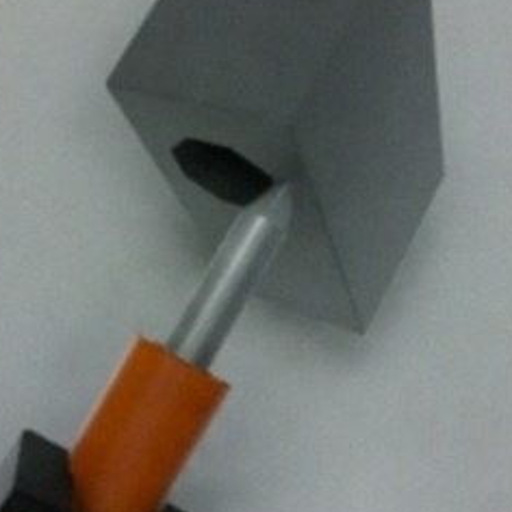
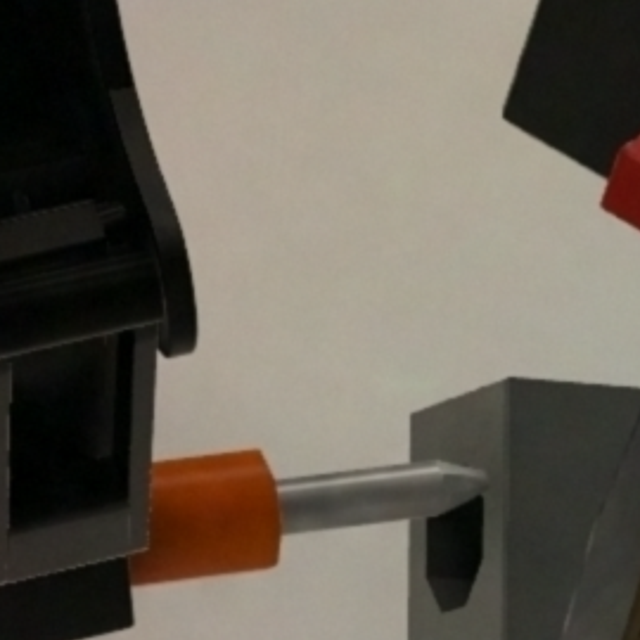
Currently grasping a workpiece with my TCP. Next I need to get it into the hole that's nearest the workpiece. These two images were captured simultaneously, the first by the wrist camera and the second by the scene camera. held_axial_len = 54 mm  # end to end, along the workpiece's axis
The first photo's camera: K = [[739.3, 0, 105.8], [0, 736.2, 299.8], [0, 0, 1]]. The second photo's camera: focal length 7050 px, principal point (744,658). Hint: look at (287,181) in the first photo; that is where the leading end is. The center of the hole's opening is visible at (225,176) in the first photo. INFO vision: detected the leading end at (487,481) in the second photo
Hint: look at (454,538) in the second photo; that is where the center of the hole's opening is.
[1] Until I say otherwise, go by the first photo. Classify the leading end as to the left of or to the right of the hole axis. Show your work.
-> Leading end at (287,181), hole at (225,176)
Gap along the axis ≈ 0.9 mm
Pushed straight in, it lands at (290,175)
Its miss has a component of 56.4 px right
Scale that way ≈ 7.52 px/mm
Offset = 56.4 / 7.52 = 7.5 mm
Answer: right
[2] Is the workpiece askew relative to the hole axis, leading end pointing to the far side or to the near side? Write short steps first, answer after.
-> If it were straight, the workpiece would be seen about 65° from end-on
It's seen about 77° from end-on
Its back end leans 77 - 65 = 12° to the far side, so its leading end points to the near side
Answer: near side
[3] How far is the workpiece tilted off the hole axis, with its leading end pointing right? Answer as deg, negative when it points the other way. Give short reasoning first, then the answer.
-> Leading end at (287,181)
30 mm back along its center line: (168,386)
If it were straight, that would be at (173,387)
The difference has a component of 3.2 px left
At about 8.18 px/mm, that's 3.2 / 8.18 = 0.4 mm
Its back end leans asin(0.4 / 30) = 1° that way, so its leading end points right
Answer: 1
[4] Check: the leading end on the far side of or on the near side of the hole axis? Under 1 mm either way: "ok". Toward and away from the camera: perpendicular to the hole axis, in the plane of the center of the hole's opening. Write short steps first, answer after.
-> The first photo: leading end at (287,181), hole at (225,176)
The second photo: leading end at (487,481), hole at (454,538)
Let g be the gap along the axis, d the offset away from the first photo's camera, and s the offset to the right in the first photo
s ≈ 7.5 mm
In the first photo it looks -3.1 mm out along the axis: 0.92 g + 0.39 d - 0.02 s = -3.1
In the second photo it looks -6.6 mm across the axis (down is positive): 0.94 d + 0.34 s = -6.6
Solving: g = 0.9 mm, d = -9.7 mm
Answer: near side
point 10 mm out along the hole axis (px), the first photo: (191,235)
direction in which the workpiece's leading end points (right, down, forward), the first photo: [0.50, -0.87, -0.03]
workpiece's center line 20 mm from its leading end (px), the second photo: (315,503)
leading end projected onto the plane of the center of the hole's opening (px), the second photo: (494,481)
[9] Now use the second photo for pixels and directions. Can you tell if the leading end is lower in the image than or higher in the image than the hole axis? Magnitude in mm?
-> 6.6 mm higher
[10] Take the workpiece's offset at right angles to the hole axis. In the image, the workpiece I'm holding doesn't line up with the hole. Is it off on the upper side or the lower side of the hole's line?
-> upper
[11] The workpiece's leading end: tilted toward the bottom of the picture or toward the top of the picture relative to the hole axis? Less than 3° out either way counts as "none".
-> up
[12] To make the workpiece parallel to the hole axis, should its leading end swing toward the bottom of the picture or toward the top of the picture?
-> down
